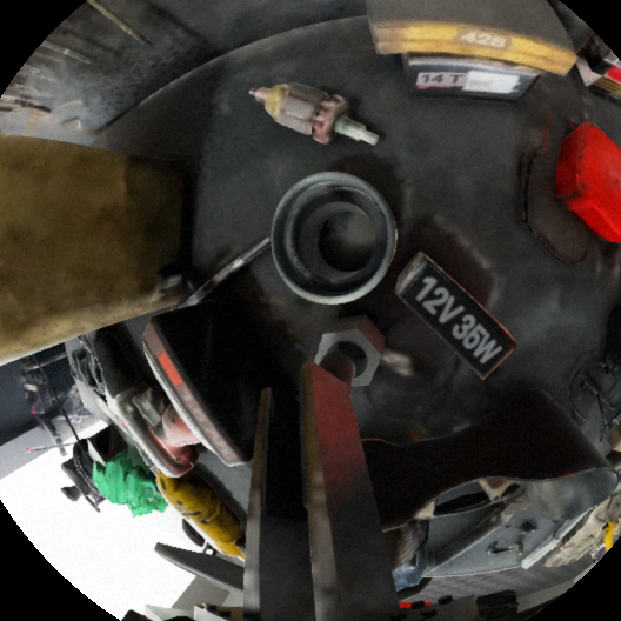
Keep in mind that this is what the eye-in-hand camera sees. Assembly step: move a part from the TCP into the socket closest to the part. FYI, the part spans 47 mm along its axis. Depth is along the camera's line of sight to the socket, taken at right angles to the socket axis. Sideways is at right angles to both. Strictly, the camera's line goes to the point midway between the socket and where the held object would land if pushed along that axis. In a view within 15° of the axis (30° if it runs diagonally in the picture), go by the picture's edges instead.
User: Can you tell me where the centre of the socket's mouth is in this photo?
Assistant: (346, 360)

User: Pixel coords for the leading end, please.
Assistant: (337, 367)

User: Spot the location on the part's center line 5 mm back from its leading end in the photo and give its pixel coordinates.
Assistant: (335, 372)

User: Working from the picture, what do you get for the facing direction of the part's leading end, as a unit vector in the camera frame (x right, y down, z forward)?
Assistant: [0.24, -0.27, 0.93]

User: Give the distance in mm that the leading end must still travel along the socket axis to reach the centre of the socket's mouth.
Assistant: 10.1 mm

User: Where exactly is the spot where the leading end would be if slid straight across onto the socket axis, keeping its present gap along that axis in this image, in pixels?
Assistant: (342, 367)

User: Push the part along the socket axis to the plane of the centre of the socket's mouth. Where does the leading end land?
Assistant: (341, 360)

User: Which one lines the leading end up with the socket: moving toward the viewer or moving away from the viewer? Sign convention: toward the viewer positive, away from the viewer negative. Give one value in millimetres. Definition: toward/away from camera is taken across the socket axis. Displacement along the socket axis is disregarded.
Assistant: 1.5

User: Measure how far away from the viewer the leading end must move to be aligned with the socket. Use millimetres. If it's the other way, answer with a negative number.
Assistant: -1.5

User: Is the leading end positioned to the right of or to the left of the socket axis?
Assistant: left

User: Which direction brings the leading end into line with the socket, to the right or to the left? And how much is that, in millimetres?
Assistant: right, 2.5 mm

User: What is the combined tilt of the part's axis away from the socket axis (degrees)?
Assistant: 6 degrees
